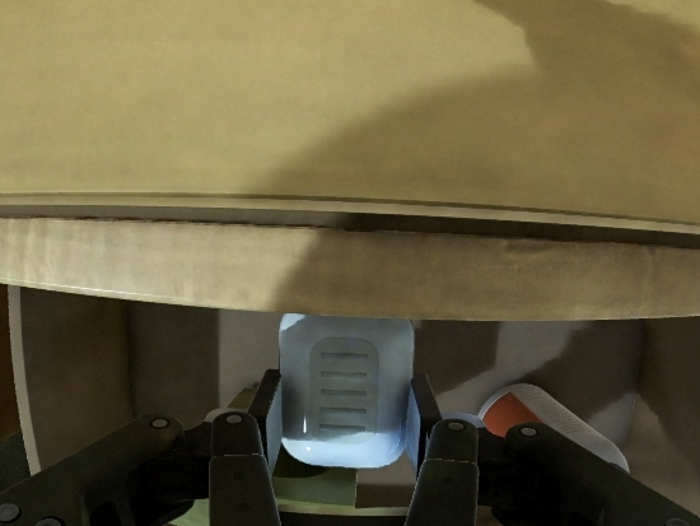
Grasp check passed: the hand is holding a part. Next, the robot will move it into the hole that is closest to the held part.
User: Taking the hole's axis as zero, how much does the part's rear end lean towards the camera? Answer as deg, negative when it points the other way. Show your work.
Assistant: If it were straight, the part would be seen about 61° from end-on
It's seen about 65° from end-on
Its rear end leans 65 - 61 = 4° away from the camera, so its leading end points towards the camera
=> -4
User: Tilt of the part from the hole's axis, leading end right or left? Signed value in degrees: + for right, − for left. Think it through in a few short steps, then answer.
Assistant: Leading end at (343, 465)
50 mm back along its center line: (346, 328)
If it were straight, that would be at (350, 330)
The difference has a component of 2.6 px left
At about 3.01 px/mm, that's 2.6 / 3.01 = 0.9 mm
Its rear end leans asin(0.9 / 50) = 1° that way, so its leading end points right
=> +1
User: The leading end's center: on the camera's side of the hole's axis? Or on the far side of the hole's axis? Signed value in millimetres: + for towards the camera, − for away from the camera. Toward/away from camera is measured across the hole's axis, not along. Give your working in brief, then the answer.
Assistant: Leading end at (343, 465), hole at (268, 459)
Gap along the axis ≈ 3.8 mm
Pushed straight in, it lands at (342, 474)
Its miss has a component of 12.1 px towards the camera
Scale that way ≈ 1.3 px/mm
Offset = 12.1 / 1.3 = 9.3 mm
=> +9.3
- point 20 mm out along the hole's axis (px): (268, 412)
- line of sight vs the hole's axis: 61°
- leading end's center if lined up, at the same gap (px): (268, 450)
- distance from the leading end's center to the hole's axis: 28.9 mm
